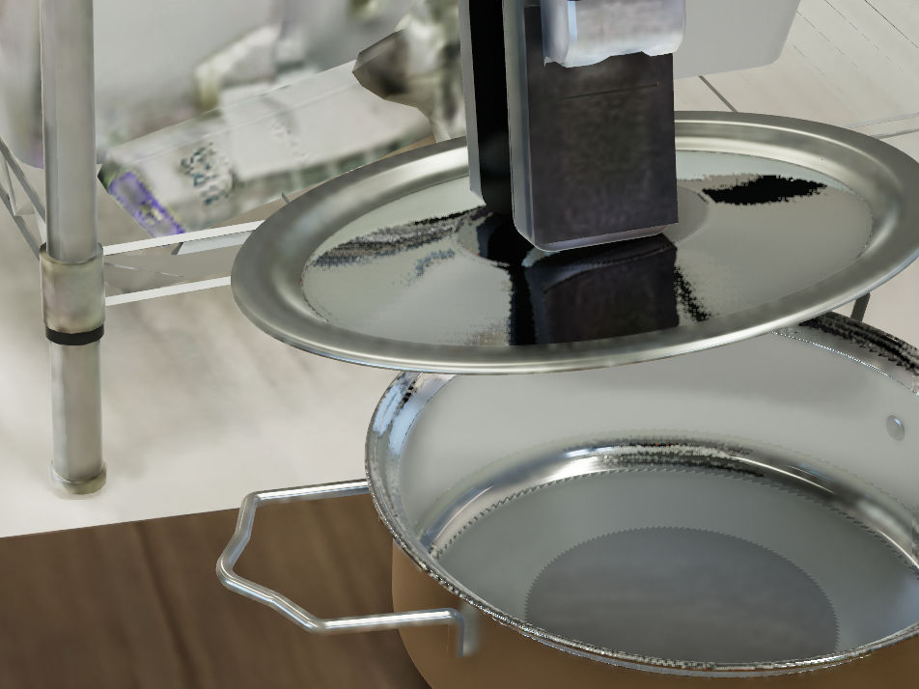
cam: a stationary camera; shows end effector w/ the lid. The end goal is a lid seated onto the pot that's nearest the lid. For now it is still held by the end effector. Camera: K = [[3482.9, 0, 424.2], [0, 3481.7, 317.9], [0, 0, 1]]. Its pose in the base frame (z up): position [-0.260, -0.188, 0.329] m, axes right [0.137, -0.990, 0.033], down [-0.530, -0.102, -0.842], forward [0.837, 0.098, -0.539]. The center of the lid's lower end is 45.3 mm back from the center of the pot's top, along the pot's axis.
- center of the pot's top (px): [696, 460]
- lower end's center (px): [585, 249]
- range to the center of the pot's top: 52.3 cm
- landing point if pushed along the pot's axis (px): [567, 513]
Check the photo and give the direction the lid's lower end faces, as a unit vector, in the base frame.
[-0.18, -0.18, -0.97]
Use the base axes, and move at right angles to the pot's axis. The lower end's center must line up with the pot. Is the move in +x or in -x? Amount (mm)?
17.2 mm +x
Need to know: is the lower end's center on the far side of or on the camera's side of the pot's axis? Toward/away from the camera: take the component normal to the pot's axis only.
camera's side
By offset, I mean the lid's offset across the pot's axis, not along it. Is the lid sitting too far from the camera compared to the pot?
No
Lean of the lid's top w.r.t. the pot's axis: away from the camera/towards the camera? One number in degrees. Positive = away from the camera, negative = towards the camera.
11
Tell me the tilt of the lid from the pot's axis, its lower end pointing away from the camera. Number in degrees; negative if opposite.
-11
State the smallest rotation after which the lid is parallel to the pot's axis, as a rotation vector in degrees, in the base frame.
[11, -10, 0]
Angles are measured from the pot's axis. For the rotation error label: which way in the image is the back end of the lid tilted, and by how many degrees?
Left, 10°
